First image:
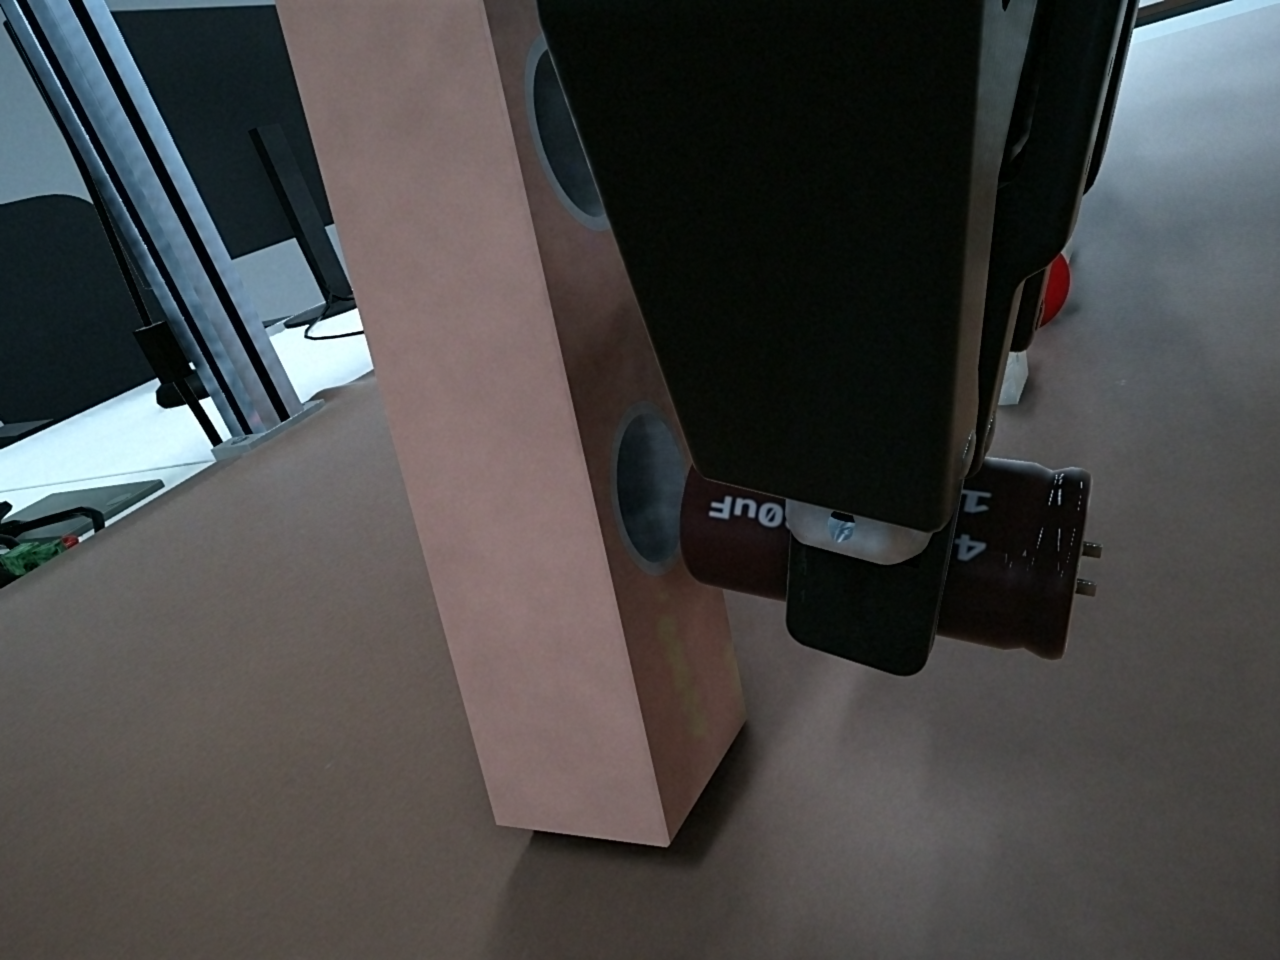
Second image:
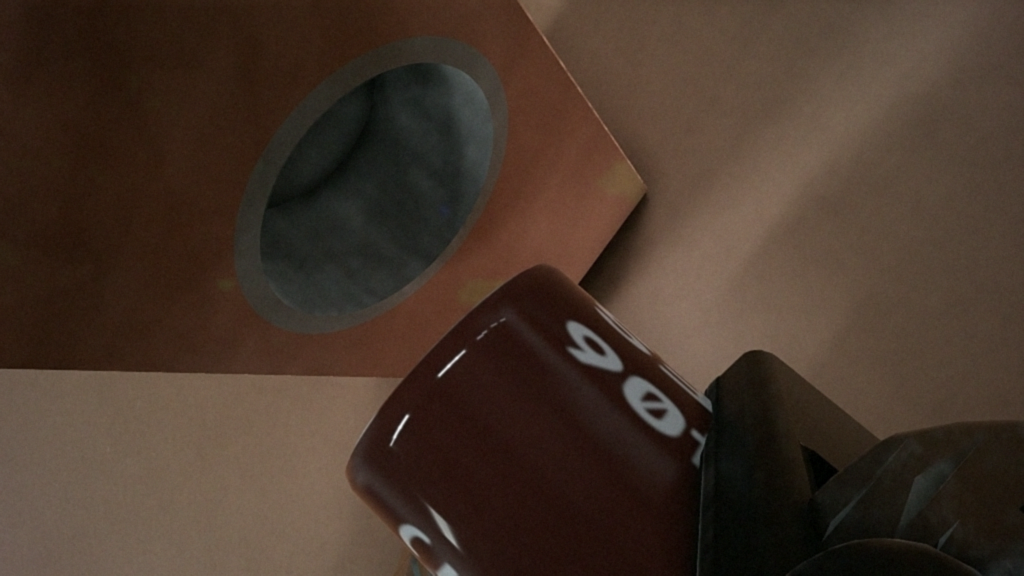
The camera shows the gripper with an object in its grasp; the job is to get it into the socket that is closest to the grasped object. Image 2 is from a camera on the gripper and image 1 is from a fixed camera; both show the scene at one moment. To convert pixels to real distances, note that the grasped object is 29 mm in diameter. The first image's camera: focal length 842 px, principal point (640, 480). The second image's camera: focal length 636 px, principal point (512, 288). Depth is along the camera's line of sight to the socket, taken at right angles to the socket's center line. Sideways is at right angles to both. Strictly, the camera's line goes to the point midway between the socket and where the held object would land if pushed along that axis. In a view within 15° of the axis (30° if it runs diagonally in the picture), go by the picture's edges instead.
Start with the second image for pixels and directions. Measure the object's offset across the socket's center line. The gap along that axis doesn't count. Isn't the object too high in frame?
No
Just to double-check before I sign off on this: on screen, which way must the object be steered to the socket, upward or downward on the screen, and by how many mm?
Upward, 9 mm
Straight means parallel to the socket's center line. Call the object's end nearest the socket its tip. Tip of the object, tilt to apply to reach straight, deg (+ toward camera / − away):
-13°
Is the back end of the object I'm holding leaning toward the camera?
No.
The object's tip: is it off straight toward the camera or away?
Toward, by 13°.
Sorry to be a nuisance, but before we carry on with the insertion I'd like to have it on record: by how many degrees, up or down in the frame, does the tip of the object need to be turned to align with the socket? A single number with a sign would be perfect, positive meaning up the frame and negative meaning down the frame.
-2°
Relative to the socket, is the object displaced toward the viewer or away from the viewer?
Away from the viewer
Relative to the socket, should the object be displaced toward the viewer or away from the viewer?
Toward the viewer
